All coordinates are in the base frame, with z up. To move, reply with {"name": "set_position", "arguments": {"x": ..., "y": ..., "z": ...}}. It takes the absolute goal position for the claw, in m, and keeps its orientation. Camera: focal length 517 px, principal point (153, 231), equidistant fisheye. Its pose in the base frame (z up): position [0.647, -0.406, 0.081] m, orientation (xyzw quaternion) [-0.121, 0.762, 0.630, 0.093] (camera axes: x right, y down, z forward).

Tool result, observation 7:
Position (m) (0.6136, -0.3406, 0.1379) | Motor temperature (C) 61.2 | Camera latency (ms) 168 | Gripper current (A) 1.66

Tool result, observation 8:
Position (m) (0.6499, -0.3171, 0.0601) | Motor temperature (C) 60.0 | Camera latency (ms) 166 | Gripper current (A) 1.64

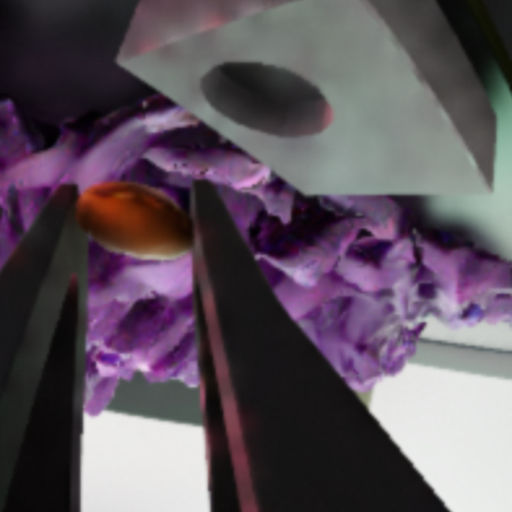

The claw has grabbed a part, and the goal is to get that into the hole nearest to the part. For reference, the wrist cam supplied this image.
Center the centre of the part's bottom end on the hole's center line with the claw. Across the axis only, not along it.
{"name": "set_position", "arguments": {"x": 0.6351, "y": -0.3282, "z": 0.0601}}

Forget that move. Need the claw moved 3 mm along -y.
{"name": "set_position", "arguments": {"x": 0.6499, "y": -0.3201, "z": 0.0601}}

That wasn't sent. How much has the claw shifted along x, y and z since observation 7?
(0.0363, 0.0235, -0.0778)
